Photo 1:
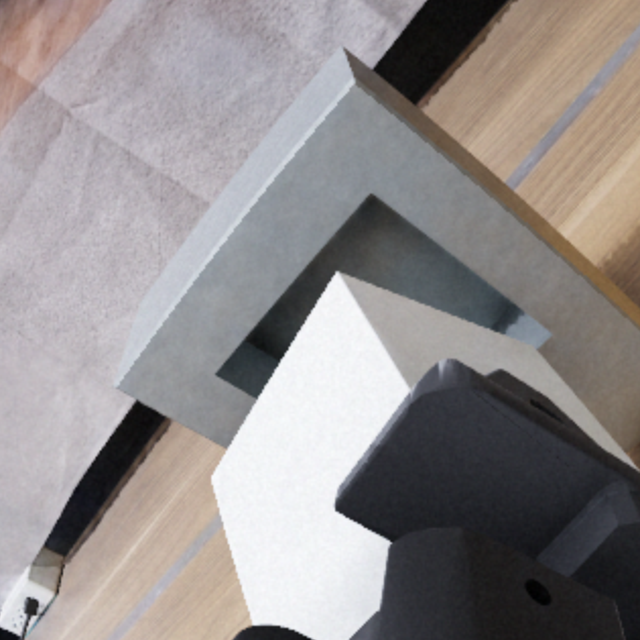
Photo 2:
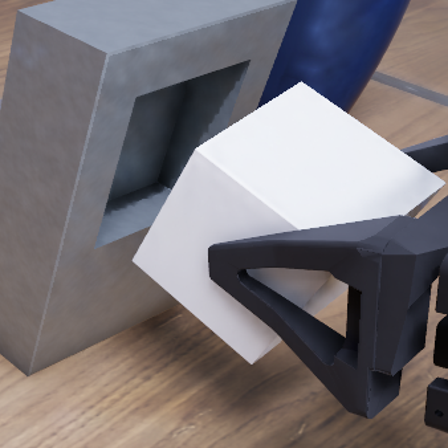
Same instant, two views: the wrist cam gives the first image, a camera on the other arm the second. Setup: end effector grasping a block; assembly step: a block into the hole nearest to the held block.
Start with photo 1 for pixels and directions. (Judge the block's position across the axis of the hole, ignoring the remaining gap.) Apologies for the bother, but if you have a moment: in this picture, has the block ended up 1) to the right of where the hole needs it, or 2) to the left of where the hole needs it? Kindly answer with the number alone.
2

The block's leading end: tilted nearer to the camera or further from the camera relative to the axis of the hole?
nearer

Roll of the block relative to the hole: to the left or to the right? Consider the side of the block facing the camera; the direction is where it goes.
left

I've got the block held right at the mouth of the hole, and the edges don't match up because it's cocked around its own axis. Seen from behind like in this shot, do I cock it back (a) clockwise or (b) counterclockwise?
a

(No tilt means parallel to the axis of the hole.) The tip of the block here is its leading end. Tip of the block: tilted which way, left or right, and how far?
14° to the left

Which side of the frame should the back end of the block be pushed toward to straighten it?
Left
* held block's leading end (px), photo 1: [377, 411]
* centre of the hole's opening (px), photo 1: [386, 355]
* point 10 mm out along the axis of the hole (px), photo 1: [391, 376]
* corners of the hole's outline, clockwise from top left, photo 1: [371, 192], [552, 334], [398, 475], [214, 374]
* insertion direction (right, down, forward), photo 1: [-0.15, -0.51, 0.85]
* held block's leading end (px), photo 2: [212, 175]
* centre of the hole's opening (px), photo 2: [170, 156]
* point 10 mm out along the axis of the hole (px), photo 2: [189, 166]
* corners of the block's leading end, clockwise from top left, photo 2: [195, 148], [301, 80], [226, 196], [131, 261]
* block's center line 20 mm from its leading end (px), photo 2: [251, 205]
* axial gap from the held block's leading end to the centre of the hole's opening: 23.6 mm
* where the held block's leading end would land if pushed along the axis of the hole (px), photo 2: [167, 150]
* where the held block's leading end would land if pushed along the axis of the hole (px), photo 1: [368, 357]

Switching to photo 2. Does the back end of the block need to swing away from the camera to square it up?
No

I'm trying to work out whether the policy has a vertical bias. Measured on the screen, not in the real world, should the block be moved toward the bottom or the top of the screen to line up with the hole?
Bottom

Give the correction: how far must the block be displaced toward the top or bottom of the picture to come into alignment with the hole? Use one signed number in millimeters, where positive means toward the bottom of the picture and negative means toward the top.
+1.5 mm
